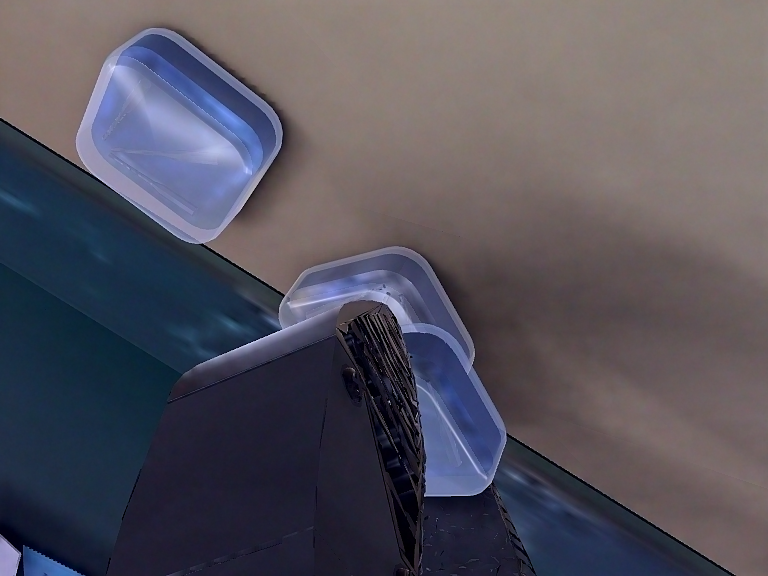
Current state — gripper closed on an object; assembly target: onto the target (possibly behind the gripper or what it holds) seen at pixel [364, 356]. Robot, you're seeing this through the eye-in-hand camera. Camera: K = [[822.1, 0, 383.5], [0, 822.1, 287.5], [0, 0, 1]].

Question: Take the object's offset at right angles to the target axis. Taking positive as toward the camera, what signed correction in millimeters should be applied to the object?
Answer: -4.5 mm
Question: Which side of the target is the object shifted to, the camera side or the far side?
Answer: The camera side, 4.5 mm.
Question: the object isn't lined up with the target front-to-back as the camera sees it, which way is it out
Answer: forward, toward the camera
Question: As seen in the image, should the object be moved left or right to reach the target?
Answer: Left
